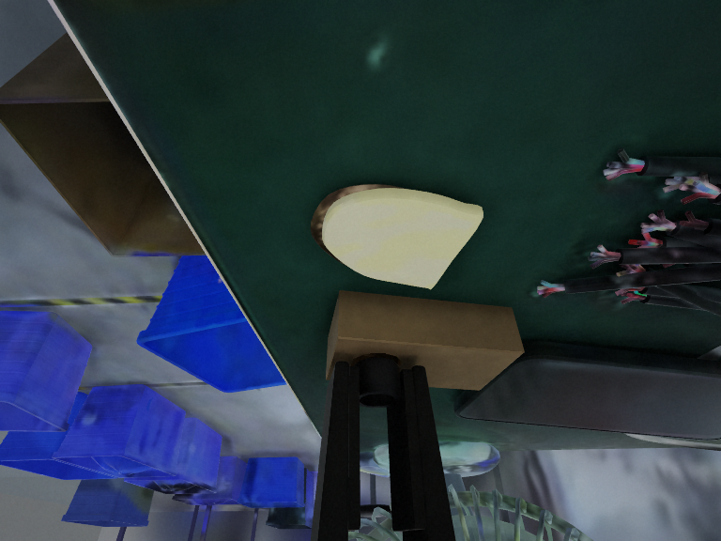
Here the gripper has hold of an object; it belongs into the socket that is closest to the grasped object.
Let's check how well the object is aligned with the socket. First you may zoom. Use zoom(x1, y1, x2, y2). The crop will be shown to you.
zoom(320, 320, 420, 420)
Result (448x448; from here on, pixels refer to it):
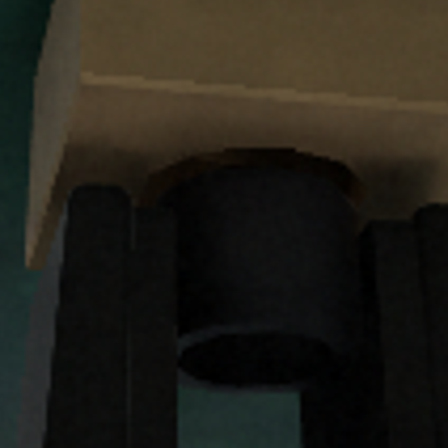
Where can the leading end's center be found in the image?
(250, 209)
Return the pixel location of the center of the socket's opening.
(253, 196)
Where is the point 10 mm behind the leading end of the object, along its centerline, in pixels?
(256, 349)
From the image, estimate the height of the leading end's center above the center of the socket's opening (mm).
2.7
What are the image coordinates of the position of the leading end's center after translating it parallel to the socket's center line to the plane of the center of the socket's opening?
(249, 174)
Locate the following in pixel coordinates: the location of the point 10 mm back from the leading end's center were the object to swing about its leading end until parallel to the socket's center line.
(254, 349)
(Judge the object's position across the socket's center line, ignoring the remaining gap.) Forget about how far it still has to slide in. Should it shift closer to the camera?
No
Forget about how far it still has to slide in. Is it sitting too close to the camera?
Yes
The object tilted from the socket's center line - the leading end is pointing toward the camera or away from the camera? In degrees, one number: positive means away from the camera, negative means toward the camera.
0
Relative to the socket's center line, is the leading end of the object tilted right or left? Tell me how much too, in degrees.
1 deg left
